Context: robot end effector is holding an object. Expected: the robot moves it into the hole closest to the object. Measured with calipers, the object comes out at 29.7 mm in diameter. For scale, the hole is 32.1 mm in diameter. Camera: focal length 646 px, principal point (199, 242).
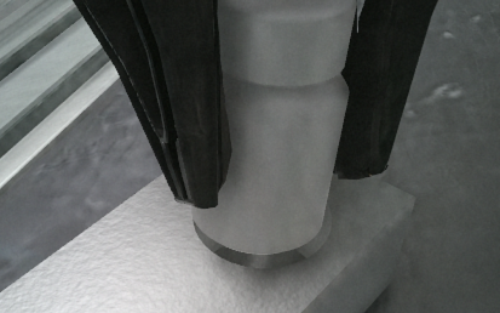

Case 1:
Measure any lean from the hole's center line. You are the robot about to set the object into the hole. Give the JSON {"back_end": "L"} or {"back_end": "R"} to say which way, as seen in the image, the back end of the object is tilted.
{"back_end": "R"}
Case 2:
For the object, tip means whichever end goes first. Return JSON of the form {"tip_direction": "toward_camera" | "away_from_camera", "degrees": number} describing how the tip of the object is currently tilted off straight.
{"tip_direction": "toward_camera", "degrees": 8}
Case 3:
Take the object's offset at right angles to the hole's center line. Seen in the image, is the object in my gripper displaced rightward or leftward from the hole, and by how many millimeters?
Leftward, 1.3 mm
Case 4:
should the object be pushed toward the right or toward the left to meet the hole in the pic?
toward the right
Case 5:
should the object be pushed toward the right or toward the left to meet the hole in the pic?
toward the right
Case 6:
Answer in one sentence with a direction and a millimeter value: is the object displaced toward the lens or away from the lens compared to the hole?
It is displaced 2.6 mm toward the lens.
